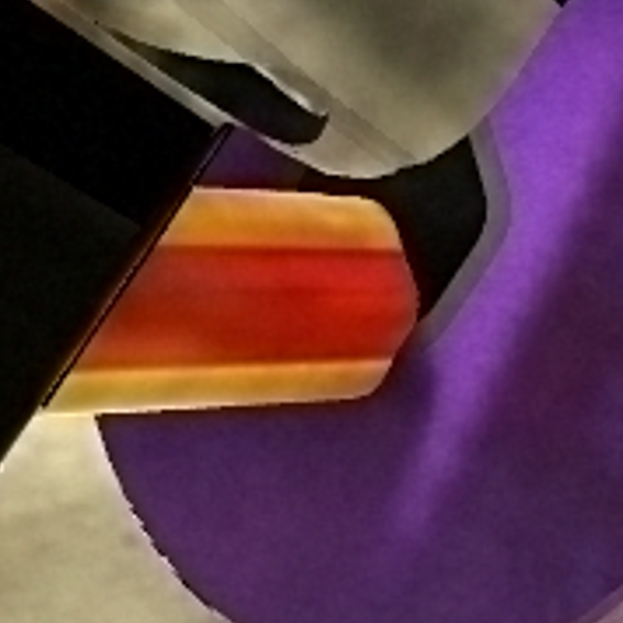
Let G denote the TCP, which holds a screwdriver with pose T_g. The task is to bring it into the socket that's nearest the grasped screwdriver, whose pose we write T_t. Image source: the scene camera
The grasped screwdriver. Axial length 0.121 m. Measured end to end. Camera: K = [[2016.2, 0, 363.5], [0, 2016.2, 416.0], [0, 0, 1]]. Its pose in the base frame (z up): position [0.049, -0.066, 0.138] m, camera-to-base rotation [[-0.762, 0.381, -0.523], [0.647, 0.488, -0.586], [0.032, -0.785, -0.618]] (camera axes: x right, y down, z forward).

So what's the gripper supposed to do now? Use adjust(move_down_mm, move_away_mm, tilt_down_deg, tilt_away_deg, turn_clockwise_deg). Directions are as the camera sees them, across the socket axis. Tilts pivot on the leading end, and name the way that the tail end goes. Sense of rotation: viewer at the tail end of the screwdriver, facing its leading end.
adjust(-5.2, 1.7, -7, -2, 0)

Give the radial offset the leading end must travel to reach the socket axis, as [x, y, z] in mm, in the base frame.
[-2.3, -3.2, 3.9]

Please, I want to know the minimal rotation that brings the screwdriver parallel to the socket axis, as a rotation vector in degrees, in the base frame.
[0, -7, -1]

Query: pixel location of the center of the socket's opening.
[386, 207]

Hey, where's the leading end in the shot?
[350, 294]

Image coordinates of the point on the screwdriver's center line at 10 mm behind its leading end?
[218, 295]

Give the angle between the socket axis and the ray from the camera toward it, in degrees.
41°

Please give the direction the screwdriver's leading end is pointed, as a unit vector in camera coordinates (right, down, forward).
[0.68, -0.05, 0.73]

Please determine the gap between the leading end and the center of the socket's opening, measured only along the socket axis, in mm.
4 mm

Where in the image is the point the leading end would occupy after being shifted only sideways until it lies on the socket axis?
[346, 198]

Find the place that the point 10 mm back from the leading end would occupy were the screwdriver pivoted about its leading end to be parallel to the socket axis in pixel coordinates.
[226, 273]

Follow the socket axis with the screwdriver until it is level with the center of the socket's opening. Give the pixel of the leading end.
[390, 301]
